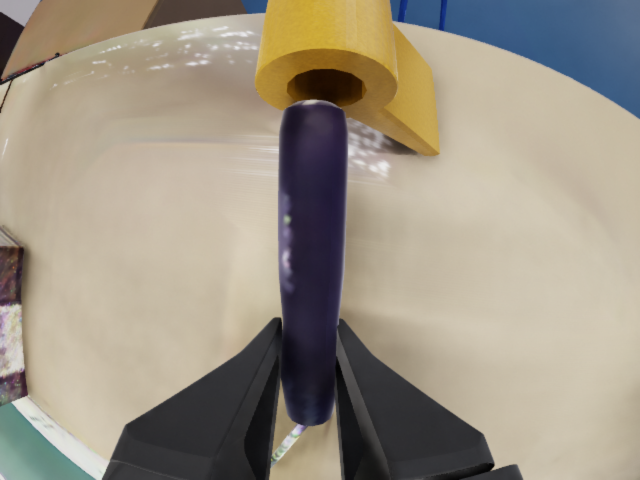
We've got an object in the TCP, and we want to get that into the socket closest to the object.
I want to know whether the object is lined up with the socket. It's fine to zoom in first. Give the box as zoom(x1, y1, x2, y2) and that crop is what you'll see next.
zoom(110, 0, 480, 370)
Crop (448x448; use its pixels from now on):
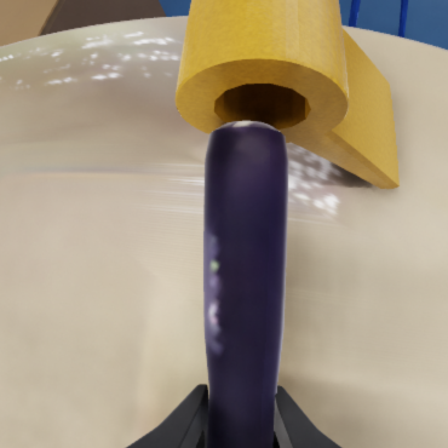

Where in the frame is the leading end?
(247, 126)

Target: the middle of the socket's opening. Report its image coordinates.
(261, 109)

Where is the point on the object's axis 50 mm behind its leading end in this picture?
(242, 310)

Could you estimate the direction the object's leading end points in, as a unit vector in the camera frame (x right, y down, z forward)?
[0.03, -0.98, -0.21]

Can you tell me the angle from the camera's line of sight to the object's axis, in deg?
76°

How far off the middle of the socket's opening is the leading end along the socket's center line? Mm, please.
2 mm

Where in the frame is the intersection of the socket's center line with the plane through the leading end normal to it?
(261, 116)

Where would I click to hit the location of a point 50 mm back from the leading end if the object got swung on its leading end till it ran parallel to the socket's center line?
(240, 317)

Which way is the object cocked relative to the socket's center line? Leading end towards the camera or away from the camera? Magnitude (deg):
Towards, 13°

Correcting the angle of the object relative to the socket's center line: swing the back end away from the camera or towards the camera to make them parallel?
Towards

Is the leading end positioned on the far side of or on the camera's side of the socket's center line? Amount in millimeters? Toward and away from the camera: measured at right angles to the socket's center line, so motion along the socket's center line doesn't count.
Far side, 6 mm

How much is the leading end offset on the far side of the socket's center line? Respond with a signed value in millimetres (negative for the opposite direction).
+6
